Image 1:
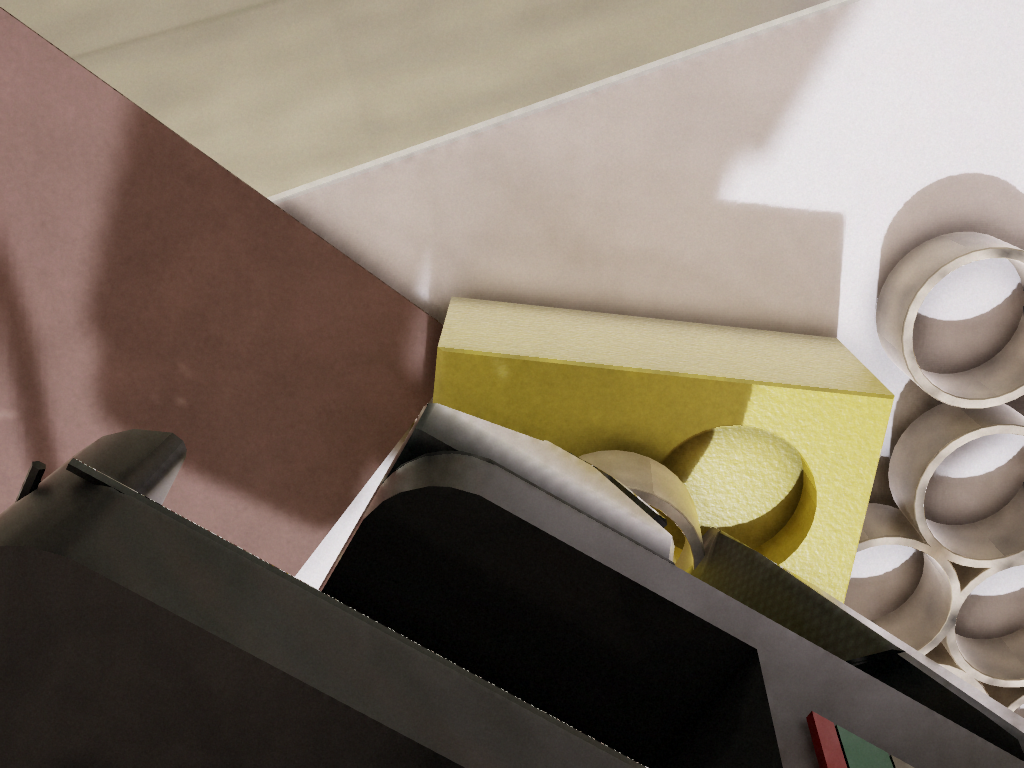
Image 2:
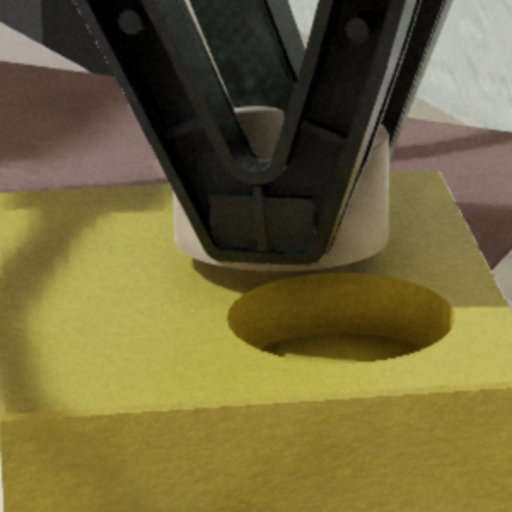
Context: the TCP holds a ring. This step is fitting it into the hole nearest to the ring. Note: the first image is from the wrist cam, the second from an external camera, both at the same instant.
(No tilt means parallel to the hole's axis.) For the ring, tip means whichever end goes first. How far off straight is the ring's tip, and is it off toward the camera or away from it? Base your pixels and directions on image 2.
4°, toward the camera
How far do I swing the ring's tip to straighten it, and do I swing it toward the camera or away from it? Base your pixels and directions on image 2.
4°, away from the camera
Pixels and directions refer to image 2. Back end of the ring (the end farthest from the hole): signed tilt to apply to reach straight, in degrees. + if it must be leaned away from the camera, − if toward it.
-4°
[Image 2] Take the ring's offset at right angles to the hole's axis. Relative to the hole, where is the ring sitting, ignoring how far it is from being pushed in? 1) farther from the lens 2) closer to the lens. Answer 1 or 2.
1
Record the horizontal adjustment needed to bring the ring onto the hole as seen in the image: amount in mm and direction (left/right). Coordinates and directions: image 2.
6.9 mm right
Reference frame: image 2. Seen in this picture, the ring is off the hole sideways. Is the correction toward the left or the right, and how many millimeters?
Toward the right, 6.9 mm
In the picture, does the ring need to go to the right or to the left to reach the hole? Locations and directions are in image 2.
It needs to go to the right.
